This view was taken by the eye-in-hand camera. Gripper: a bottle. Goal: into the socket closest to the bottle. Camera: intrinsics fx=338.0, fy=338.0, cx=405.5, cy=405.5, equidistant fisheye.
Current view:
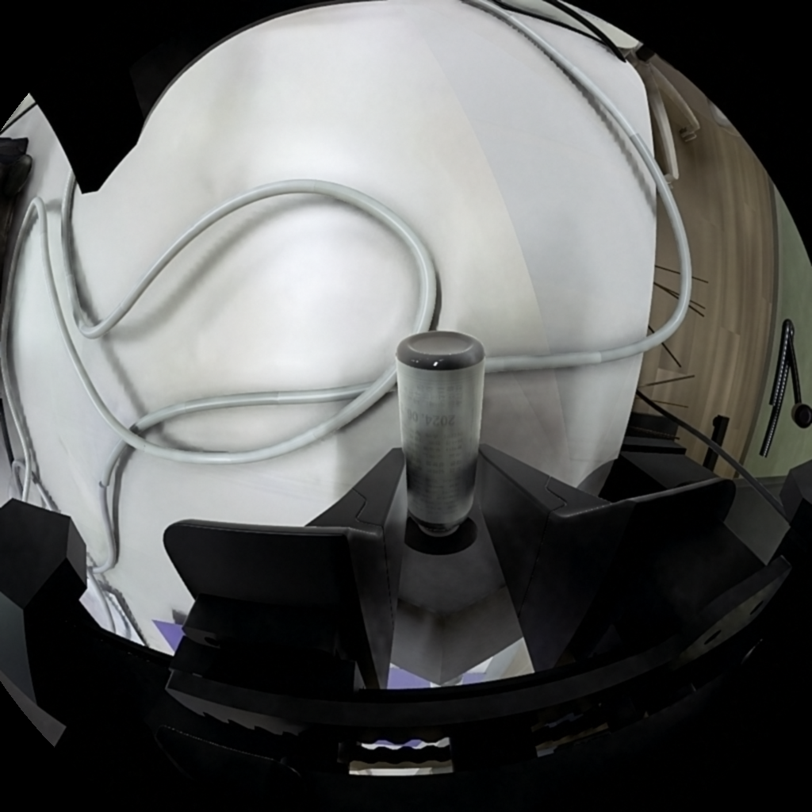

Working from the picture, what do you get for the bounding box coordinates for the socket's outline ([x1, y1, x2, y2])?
[399, 509, 478, 555]

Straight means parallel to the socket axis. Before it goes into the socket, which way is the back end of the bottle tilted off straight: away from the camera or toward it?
The back end is tilted 15° toward the camera.

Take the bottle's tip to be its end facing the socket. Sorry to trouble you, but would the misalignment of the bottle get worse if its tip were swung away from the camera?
Yes

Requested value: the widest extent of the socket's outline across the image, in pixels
79

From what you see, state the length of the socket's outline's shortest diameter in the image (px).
46

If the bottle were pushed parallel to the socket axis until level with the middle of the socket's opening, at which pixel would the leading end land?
(438, 525)

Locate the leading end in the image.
(438, 520)

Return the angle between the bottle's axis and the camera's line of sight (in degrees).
40

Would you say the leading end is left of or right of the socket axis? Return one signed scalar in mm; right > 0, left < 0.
-0.1

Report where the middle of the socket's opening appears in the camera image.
(438, 530)

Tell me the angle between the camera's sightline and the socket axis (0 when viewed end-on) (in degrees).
54

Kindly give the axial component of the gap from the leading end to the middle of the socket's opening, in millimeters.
2.2

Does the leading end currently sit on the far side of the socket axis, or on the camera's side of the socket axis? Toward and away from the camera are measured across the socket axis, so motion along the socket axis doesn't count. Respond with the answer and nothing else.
Far side

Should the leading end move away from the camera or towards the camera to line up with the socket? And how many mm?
3.3 mm towards

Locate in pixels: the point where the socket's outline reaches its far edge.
(439, 509)

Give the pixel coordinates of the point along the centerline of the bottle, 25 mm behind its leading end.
(439, 472)

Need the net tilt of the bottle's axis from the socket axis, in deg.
15
